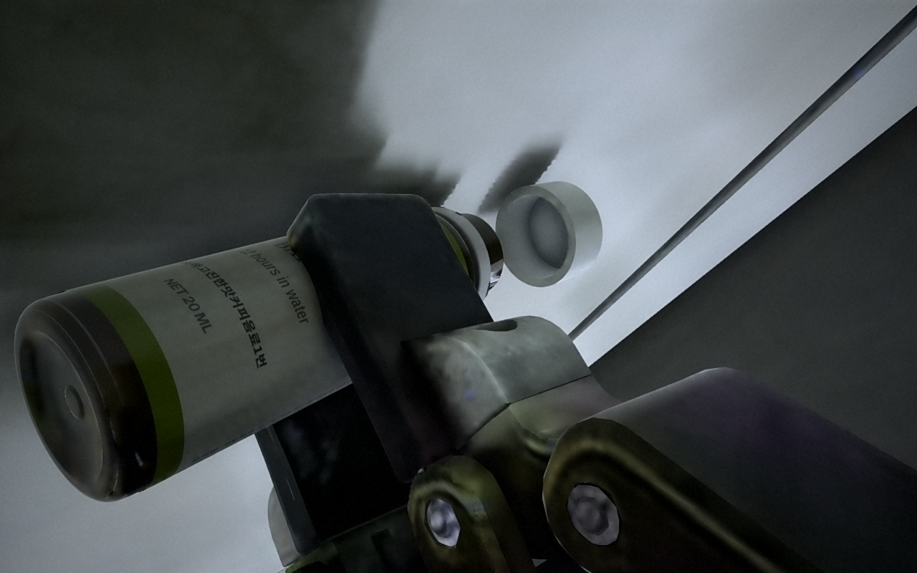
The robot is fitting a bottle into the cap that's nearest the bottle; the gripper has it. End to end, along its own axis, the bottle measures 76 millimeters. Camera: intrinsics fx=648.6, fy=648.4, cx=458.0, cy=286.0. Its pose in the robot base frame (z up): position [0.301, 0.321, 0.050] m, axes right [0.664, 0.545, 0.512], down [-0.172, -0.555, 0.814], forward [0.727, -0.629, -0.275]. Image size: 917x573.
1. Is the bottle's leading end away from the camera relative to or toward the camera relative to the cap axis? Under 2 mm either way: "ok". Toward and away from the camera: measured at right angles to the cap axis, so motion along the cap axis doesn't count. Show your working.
Leading end at [469, 254], cap at [533, 237]
Gap along the axis ≈ 16.2 mm
Pushed straight in, it lands at [522, 239]
Its miss has a component of 11.3 px away from the camera
Scale that way ≈ 3.58 px/mm
Offset = 11.3 / 3.58 = 3.2 mm
So: away

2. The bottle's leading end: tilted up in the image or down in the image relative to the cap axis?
up

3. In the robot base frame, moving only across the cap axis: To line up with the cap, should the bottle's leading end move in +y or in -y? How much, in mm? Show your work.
Move down in the image ≈ 0.1 mm, along [0.04, -0.42, 0.91]
Move away from the camera ≈ -3.1 mm, along [0.08, -0.90, -0.42]
y: 0.1 × -0.42 + -3.1 × -0.9 = 2.7 mm
So: +y, 2.7 mm

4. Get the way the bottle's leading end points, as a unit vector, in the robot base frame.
[0.99, -0.02, -0.12]

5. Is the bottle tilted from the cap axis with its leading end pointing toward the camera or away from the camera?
away

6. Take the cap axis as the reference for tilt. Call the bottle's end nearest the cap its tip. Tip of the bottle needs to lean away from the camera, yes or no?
No

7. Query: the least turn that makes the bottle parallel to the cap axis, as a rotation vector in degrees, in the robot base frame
[1, -7, 6]

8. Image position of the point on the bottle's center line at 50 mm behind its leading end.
[260, 332]

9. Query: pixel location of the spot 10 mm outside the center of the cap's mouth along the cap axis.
[501, 245]

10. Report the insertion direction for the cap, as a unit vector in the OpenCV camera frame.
[0.71, -0.22, 0.67]

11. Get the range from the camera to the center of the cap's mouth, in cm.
13.8 cm

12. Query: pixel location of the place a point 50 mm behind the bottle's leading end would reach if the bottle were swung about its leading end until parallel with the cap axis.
[229, 318]
